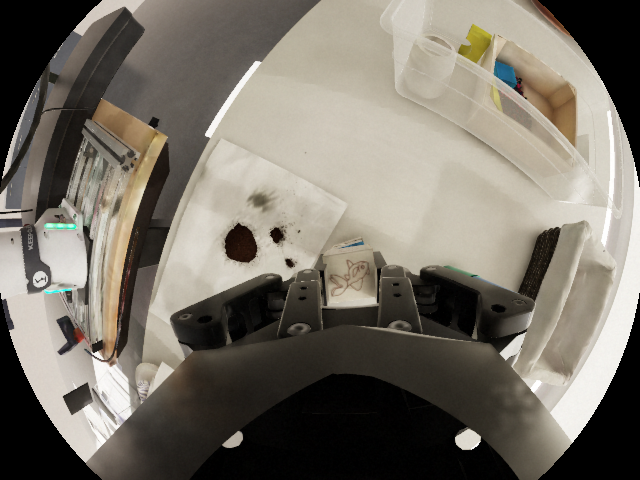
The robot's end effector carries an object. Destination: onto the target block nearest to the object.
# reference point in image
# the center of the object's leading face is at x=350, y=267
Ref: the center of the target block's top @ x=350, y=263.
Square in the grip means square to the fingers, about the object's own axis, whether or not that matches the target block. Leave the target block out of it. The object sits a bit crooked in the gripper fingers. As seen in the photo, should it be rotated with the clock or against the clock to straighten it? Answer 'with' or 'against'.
with
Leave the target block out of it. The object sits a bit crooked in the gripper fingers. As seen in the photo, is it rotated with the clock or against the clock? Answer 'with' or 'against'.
against
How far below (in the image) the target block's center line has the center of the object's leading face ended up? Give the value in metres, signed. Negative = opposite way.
0.000
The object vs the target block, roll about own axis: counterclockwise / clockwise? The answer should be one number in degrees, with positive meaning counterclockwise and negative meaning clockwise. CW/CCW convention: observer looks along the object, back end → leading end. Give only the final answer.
-8
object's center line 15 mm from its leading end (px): x=350, y=271
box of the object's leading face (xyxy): [326, 243, 373, 289]
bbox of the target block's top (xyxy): [327, 240, 373, 285]
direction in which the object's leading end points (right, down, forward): [0.13, -0.08, 0.99]
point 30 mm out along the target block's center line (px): x=350, y=270
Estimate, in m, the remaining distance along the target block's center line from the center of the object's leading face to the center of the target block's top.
Hard to tell when looking along the axis: about 0.007 to 0.026 m. A look from the side would help.
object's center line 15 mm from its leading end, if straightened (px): x=350, y=271
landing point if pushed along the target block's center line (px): x=350, y=263
